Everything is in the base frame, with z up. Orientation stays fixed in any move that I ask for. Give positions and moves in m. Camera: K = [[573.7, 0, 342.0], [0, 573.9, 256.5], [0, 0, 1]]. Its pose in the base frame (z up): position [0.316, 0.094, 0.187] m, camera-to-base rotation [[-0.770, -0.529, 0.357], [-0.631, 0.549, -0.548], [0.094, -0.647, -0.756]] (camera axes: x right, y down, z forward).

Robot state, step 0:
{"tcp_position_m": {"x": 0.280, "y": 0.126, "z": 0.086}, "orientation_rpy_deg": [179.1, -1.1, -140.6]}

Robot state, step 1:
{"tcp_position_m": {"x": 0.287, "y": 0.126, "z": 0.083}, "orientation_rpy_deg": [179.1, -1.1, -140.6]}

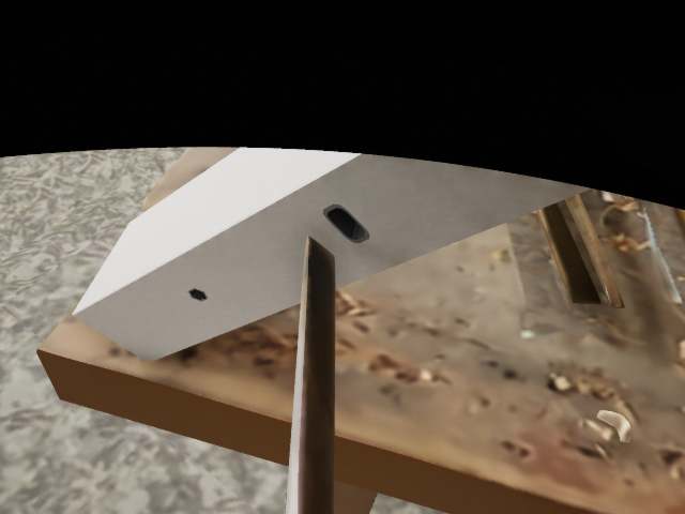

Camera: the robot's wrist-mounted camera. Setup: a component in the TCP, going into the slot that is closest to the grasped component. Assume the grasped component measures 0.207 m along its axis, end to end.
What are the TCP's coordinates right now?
{"x": 0.287, "y": 0.126, "z": 0.083}
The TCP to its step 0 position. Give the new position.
{"x": 0.280, "y": 0.126, "z": 0.086}
